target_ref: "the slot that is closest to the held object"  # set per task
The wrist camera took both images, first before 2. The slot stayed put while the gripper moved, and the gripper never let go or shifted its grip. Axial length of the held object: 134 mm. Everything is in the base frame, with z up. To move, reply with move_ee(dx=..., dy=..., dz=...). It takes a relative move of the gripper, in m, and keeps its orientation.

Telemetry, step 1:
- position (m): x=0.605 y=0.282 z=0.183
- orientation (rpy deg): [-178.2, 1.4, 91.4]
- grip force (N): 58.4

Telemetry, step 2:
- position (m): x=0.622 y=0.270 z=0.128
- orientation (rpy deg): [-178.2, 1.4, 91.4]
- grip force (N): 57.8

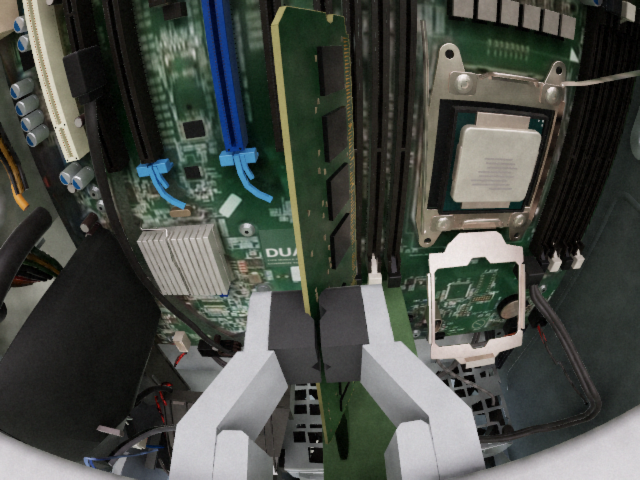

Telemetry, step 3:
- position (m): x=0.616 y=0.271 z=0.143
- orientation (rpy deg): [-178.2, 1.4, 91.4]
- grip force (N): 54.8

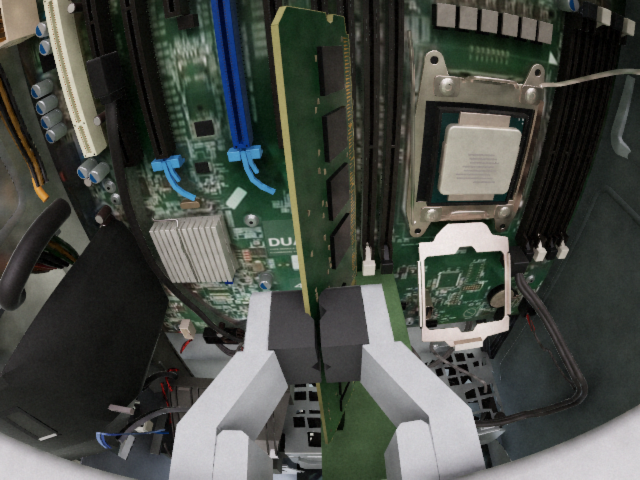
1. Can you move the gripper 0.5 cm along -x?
move_ee(dx=-0.005, dy=0.000, dz=0.000)
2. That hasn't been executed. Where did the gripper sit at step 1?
x=0.605 y=0.282 z=0.183
